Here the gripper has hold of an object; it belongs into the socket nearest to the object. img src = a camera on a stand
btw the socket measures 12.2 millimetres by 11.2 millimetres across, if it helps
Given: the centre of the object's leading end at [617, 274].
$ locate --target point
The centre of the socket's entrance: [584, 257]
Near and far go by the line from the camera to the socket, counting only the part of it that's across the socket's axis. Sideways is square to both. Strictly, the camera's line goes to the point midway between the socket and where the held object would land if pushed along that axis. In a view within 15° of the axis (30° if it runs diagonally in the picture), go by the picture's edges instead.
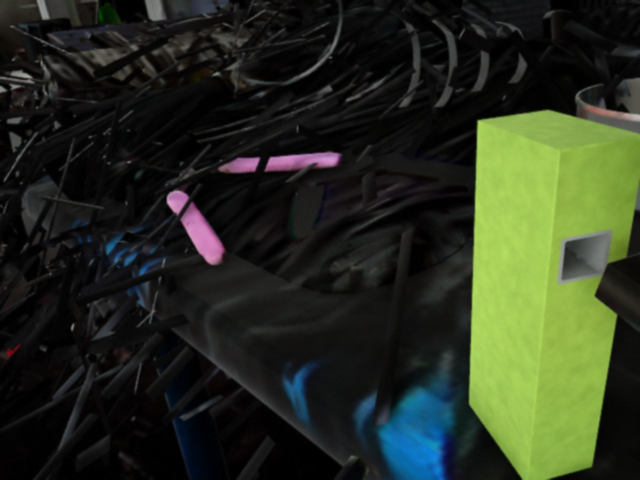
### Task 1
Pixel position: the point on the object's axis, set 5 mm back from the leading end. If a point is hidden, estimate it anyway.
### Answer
[635, 287]

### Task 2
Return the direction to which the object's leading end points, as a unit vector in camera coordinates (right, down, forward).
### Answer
[-0.38, -0.53, 0.75]

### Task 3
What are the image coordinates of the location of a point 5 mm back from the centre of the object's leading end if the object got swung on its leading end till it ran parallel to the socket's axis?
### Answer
[633, 284]

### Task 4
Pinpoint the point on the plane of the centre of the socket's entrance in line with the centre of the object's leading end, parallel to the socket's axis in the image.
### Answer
[577, 250]

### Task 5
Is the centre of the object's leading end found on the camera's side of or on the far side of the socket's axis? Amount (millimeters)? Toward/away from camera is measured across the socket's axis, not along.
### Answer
camera's side, 3.5 mm

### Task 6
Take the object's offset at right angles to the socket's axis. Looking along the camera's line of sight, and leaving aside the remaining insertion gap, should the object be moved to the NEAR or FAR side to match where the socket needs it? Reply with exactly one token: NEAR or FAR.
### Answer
FAR

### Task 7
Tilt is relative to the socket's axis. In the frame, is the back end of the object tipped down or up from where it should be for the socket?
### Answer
down

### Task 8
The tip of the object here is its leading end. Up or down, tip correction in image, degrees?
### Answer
Down 4°

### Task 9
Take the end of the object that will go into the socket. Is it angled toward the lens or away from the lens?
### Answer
Toward the lens
